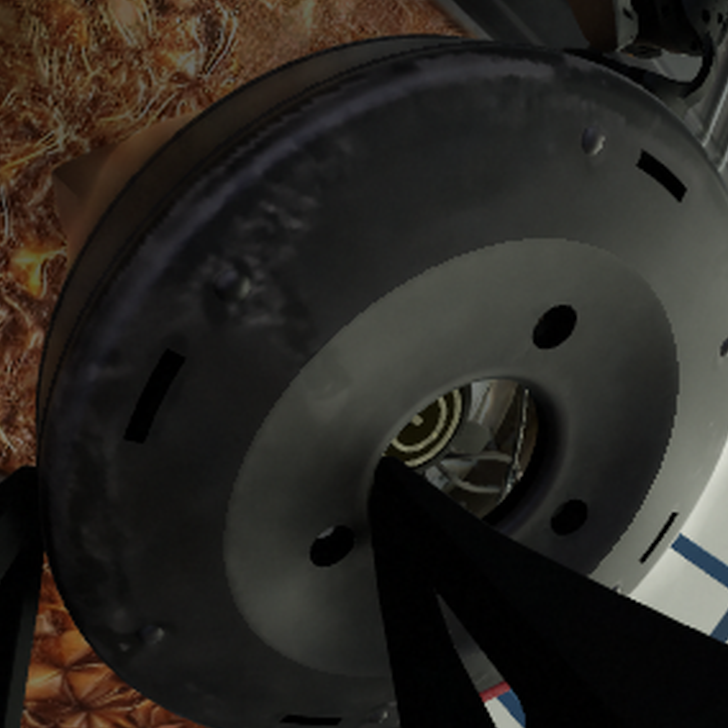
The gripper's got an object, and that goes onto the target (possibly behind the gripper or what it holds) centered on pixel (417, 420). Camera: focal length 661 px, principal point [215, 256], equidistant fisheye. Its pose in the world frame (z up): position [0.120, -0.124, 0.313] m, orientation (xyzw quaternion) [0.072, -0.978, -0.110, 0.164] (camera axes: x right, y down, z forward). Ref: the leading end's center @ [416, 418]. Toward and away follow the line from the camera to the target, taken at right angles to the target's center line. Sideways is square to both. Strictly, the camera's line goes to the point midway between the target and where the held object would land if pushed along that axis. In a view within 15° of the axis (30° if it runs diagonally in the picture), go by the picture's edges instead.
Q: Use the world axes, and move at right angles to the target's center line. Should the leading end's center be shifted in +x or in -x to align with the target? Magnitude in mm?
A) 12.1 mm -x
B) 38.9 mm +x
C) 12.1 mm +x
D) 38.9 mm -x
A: A
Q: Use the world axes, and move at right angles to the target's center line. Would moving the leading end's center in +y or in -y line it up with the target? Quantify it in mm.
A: +y, 7.3 mm
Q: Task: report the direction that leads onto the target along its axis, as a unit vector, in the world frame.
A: [0.00, 0.00, -1.00]
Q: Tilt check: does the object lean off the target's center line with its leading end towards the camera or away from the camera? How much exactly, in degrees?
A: Away, 4.8°
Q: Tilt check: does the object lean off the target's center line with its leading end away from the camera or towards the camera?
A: Away
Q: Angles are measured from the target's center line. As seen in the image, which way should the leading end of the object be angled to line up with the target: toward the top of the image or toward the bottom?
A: bottom
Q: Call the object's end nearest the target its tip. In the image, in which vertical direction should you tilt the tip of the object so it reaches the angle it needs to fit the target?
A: Down
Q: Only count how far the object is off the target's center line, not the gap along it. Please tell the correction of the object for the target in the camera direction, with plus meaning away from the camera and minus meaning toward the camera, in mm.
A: +14.2 mm
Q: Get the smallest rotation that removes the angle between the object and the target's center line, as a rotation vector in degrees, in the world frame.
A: [3, -7, 0]
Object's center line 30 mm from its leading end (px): [487, 499]
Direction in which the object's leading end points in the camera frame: [-0.17, -0.28, 0.95]
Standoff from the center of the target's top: 13.4 mm
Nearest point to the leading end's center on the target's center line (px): [449, 446]
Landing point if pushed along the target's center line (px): [384, 392]
